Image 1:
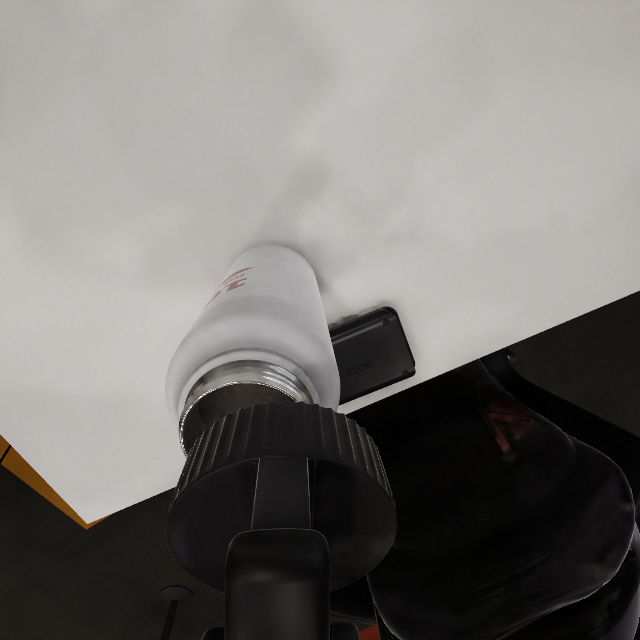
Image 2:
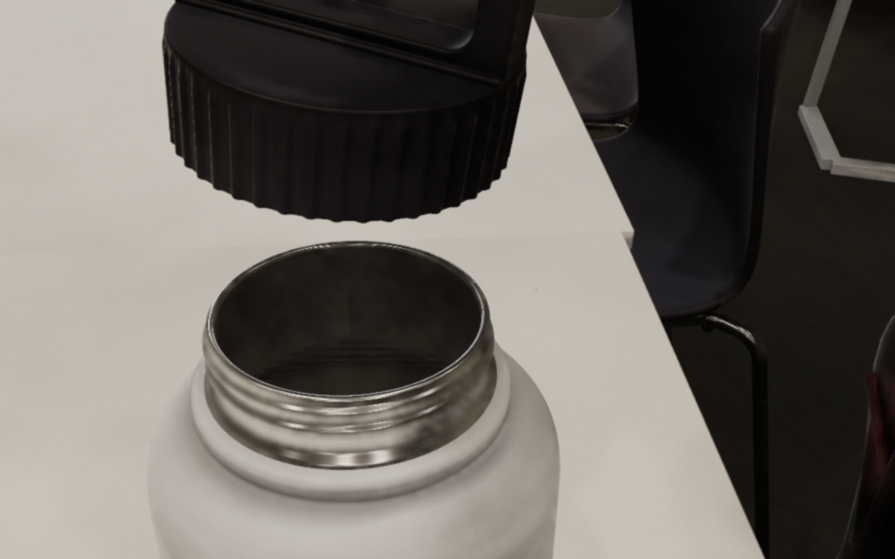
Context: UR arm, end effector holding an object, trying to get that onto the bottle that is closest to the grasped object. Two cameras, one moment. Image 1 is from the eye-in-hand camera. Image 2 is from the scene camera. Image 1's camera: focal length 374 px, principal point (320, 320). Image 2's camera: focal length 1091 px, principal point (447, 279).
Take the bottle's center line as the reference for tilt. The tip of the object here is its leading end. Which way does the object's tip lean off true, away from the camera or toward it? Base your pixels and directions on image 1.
Toward
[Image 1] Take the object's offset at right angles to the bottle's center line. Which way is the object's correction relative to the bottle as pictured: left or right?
Left
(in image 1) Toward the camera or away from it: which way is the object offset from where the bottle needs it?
Toward
